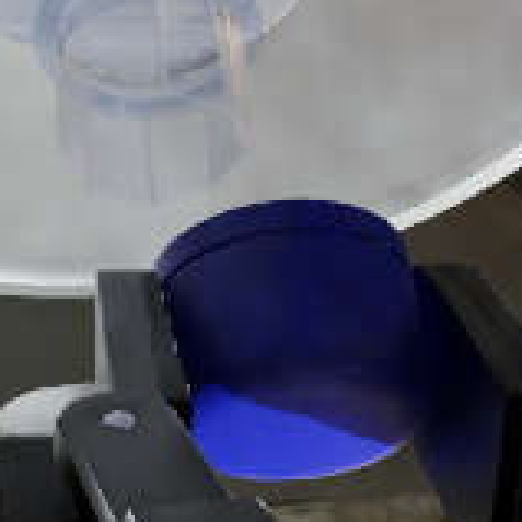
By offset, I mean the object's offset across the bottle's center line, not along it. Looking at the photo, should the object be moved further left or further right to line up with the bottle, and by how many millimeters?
Further left, 13.5 mm
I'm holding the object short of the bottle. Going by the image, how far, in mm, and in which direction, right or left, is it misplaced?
13.5 mm, right
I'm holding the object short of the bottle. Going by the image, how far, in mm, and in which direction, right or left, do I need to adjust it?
13.5 mm, left
